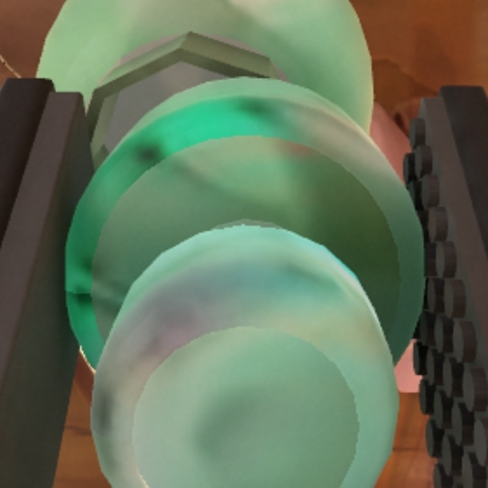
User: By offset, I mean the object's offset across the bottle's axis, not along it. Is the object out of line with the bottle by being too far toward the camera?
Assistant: No

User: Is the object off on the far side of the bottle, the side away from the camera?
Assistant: Yes

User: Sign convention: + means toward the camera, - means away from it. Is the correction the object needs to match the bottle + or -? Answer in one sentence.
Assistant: The correction is +.

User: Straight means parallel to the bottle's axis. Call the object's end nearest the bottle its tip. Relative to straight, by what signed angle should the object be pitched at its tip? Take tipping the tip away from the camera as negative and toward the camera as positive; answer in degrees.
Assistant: +4°

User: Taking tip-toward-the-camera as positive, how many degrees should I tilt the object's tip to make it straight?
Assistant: 4 degrees

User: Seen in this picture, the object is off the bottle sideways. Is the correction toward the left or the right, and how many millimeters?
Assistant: Toward the left, 7 mm
